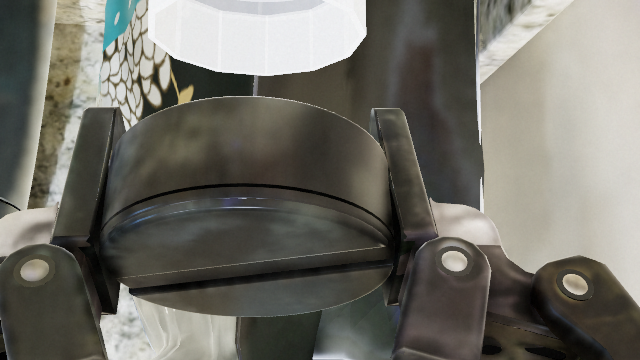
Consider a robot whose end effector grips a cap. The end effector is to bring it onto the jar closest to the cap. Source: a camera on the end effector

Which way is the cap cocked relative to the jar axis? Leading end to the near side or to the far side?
far side

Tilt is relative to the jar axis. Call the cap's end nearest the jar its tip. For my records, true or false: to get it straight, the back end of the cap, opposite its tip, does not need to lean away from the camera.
False

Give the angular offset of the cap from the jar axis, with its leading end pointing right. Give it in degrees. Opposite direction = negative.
1

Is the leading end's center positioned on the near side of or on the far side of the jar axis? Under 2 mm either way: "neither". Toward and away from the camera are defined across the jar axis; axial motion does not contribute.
near side

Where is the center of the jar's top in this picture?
[257, 36]

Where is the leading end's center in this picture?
[251, 175]

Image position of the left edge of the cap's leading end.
[112, 171]

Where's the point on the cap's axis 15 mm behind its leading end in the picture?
[250, 245]

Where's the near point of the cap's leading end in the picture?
[253, 93]

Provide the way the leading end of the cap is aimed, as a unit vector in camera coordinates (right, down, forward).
[-0.03, -0.87, 0.49]

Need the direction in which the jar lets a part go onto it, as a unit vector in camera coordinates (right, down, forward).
[-0.01, -0.98, 0.21]

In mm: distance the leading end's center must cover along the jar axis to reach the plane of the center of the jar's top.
32.4 mm

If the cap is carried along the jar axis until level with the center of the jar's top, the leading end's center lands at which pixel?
[254, 21]
